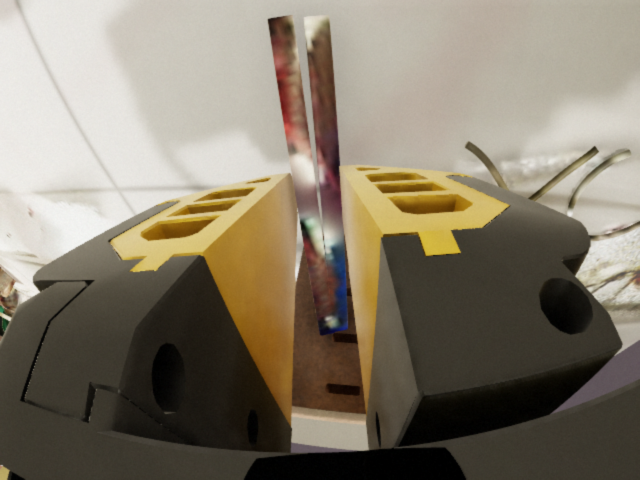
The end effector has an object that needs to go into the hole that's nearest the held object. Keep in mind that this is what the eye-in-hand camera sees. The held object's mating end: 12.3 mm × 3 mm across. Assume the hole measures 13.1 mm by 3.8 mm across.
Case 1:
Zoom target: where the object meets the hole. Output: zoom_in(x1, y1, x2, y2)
zoom_in(240, 230, 380, 370)
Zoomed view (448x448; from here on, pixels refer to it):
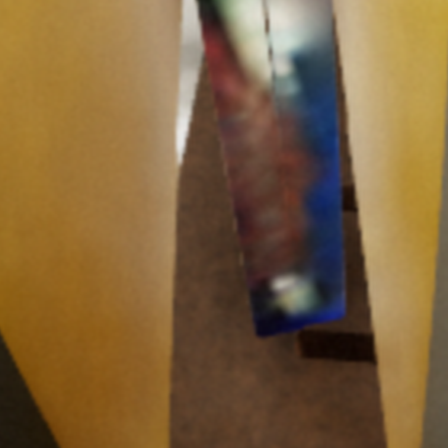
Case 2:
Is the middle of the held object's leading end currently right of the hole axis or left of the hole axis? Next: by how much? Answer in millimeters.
Left, 5.6 mm
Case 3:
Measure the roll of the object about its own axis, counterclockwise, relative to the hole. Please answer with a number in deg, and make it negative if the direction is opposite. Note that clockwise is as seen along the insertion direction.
19.0
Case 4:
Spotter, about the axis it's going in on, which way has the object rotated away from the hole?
Counterclockwise
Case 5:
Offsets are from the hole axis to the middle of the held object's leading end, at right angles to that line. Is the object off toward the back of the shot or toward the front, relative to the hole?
Toward the back
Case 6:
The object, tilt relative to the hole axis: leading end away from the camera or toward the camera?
Toward
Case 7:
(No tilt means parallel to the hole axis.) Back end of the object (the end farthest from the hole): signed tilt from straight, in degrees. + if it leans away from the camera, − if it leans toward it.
18.9°
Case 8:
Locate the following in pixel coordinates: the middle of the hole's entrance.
(348, 347)
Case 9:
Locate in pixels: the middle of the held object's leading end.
(299, 321)
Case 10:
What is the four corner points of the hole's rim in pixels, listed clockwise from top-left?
(297, 328), (403, 336), (400, 365), (293, 356)
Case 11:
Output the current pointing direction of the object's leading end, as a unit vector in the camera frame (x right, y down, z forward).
[0.10, 0.83, 0.55]
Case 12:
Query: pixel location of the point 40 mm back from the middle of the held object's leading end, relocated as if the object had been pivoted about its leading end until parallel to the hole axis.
(272, 150)
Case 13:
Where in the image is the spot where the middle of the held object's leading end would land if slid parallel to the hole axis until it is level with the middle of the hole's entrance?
(301, 335)
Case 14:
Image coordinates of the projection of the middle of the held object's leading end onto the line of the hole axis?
(348, 333)
